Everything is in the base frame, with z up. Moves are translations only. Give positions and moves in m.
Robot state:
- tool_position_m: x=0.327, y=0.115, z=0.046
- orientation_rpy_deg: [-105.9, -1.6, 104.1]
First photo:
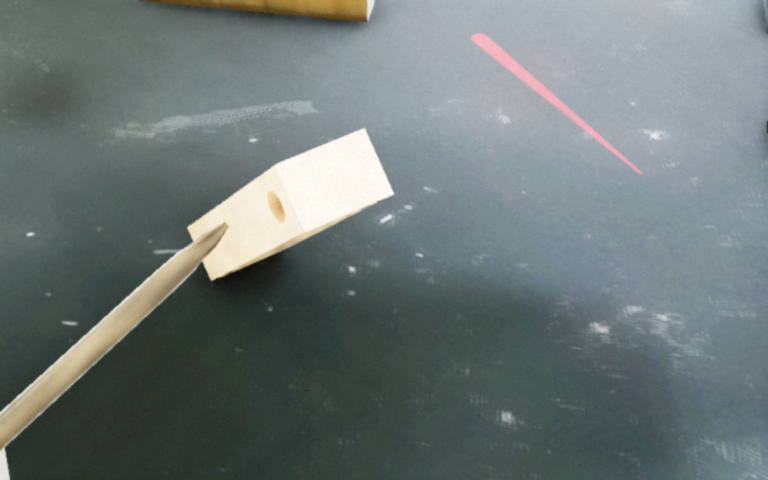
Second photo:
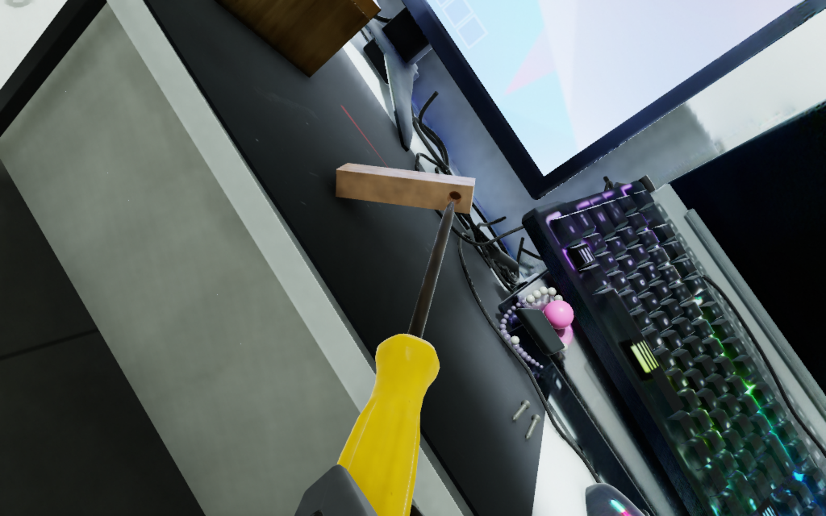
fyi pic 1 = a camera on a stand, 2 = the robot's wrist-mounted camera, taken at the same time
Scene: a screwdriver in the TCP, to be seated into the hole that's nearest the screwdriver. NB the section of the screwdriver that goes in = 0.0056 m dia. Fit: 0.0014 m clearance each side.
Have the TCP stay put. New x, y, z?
x=0.327, y=0.115, z=0.046
